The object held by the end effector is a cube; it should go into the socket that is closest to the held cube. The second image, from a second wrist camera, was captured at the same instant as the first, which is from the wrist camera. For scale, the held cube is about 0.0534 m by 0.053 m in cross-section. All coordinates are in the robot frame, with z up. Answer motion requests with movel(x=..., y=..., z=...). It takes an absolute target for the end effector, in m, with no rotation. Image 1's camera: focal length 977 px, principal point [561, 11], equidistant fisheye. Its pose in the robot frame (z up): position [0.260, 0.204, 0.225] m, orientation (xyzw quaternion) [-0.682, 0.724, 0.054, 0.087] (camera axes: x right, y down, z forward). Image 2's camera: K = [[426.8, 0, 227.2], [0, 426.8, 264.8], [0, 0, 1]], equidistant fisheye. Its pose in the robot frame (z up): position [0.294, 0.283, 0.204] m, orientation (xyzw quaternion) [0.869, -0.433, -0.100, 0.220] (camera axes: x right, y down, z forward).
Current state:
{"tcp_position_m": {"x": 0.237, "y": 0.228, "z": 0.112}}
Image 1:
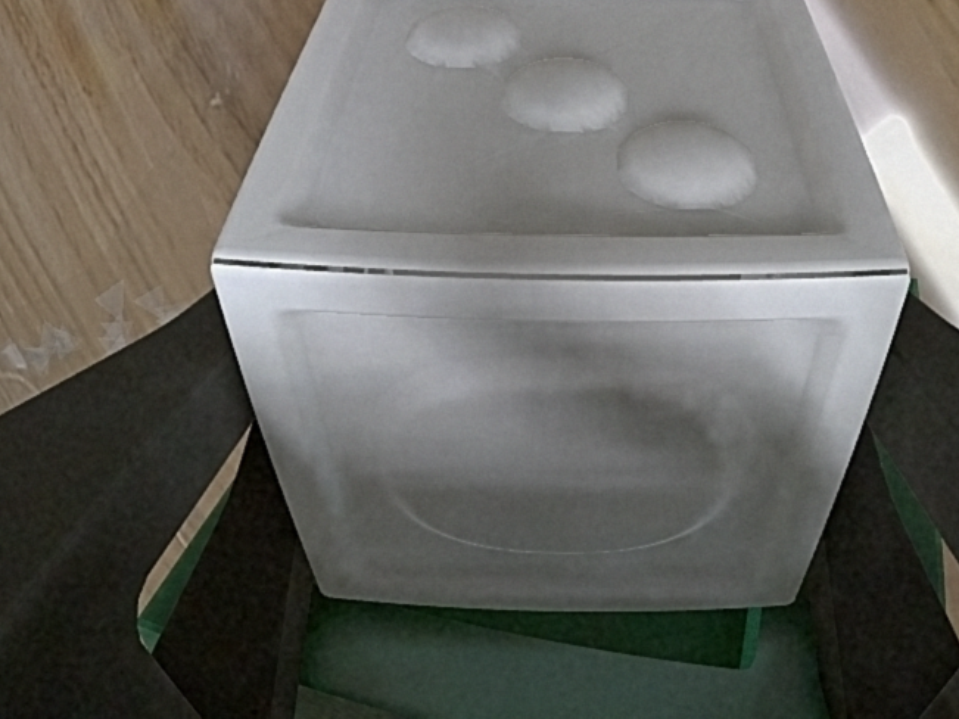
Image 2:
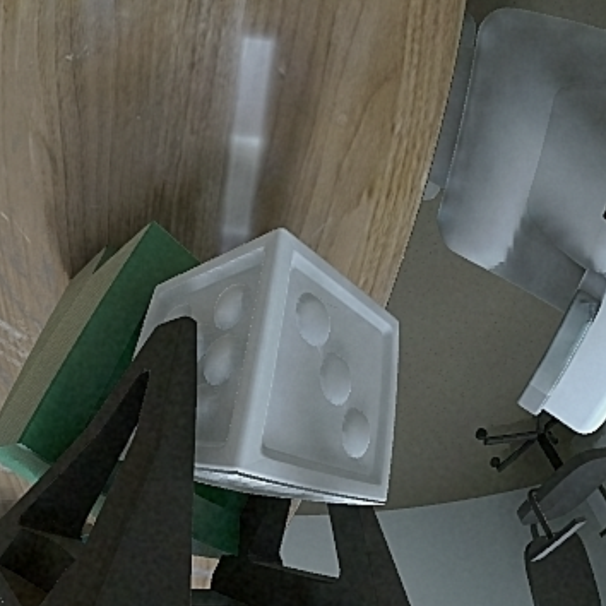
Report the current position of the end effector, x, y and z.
{"x": 0.237, "y": 0.228, "z": 0.112}
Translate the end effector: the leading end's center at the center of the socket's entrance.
movel(x=0.231, y=0.228, z=0.109)
